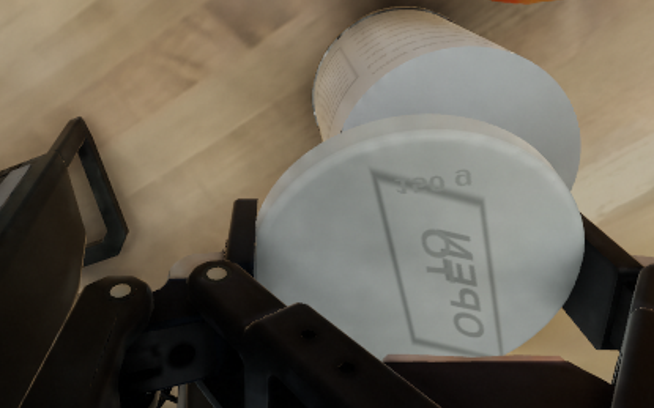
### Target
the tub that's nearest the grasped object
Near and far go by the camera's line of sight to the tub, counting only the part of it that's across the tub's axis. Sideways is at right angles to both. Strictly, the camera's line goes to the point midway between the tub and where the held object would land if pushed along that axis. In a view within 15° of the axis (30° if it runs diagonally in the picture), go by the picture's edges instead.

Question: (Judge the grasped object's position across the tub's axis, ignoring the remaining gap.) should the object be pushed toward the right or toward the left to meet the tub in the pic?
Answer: toward the right

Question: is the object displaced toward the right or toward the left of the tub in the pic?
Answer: toward the left

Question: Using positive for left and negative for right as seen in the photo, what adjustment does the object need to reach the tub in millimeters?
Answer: -23 mm

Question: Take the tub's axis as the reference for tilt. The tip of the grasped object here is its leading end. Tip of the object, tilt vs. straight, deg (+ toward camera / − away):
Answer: 8°

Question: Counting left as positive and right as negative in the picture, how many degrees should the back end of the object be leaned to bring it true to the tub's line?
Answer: -5°
